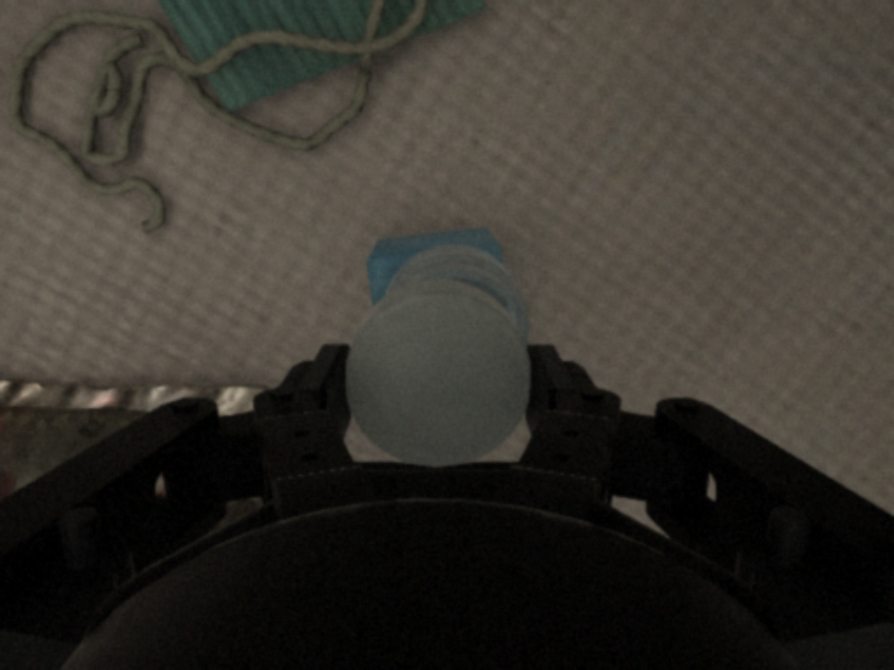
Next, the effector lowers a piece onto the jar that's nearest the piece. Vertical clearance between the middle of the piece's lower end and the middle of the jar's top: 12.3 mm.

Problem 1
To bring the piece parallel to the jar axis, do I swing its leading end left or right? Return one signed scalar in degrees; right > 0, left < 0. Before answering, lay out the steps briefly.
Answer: Leading end at [438, 362]
10 mm back along its center line: [438, 373]
If it were straight, that would be at [438, 373]
The difference has a component of 0.1 px left
At about 3.58 px/mm, that's 0.1 / 3.58 = 0.0 mm
Its back end leans asin(0.0 / 10) = 0° that way
So: 0
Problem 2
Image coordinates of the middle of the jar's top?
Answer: [456, 342]
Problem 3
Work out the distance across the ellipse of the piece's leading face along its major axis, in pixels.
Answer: 171 px
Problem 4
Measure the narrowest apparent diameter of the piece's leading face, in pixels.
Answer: 161 px
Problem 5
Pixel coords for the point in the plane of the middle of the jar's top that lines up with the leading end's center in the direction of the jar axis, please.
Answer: [437, 349]
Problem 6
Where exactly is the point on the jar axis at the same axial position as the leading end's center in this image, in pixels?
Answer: [457, 354]
